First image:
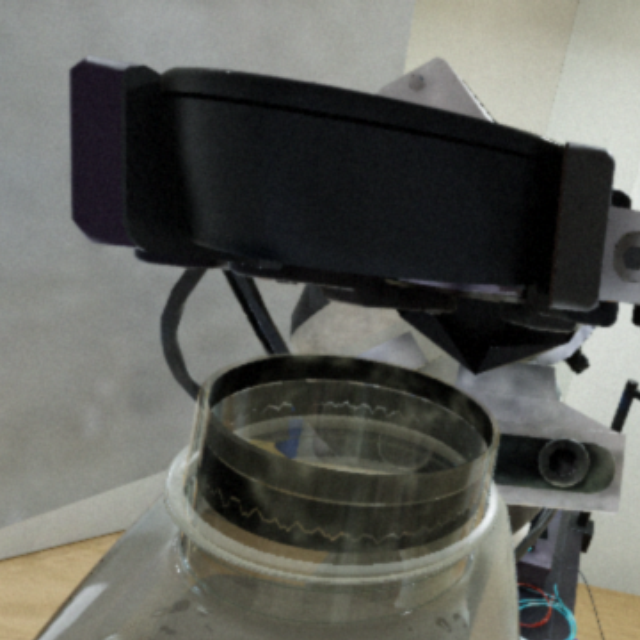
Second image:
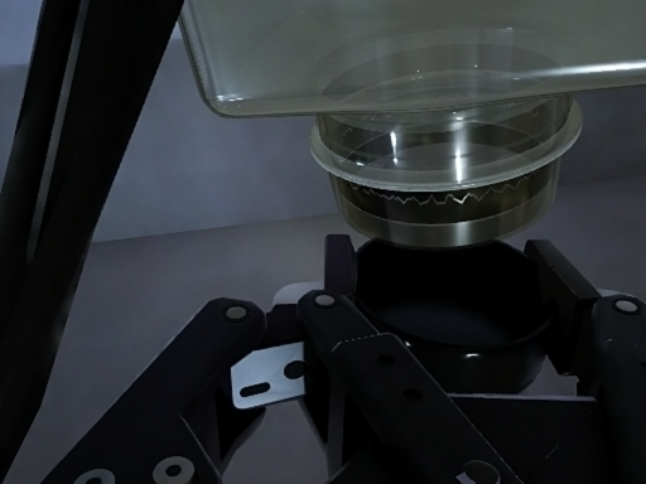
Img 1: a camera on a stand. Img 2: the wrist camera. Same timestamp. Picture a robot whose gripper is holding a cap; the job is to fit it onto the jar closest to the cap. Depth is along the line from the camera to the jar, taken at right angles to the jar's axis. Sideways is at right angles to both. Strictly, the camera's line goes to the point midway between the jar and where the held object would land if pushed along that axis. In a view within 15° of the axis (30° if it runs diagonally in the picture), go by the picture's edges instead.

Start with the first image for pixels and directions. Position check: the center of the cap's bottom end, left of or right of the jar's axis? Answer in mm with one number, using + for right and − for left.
0.6
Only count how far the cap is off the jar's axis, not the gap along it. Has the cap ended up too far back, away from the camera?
No
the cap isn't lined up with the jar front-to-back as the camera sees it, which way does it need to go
back, away from the camera
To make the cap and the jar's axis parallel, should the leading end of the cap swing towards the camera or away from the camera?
away
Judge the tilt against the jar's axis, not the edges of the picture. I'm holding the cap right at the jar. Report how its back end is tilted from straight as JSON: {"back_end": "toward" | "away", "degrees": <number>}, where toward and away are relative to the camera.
{"back_end": "away", "degrees": 6}
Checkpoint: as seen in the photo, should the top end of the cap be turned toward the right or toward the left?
right
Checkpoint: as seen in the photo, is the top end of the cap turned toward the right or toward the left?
left
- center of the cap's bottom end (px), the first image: (398, 254)
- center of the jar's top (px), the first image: (366, 406)
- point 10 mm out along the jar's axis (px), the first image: (375, 356)
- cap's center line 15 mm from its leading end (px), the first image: (398, 152)
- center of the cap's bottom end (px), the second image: (449, 278)
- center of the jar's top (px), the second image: (441, 187)
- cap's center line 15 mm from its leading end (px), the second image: (442, 322)
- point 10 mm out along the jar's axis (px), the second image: (443, 223)
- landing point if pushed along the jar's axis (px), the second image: (445, 181)
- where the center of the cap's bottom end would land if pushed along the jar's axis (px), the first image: (369, 413)
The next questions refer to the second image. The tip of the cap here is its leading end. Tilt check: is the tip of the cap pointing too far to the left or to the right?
right
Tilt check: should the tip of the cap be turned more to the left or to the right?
left
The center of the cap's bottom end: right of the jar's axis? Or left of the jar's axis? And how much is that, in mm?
right, 0.9 mm
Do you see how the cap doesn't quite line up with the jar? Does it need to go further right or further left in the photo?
It needs to go further left.
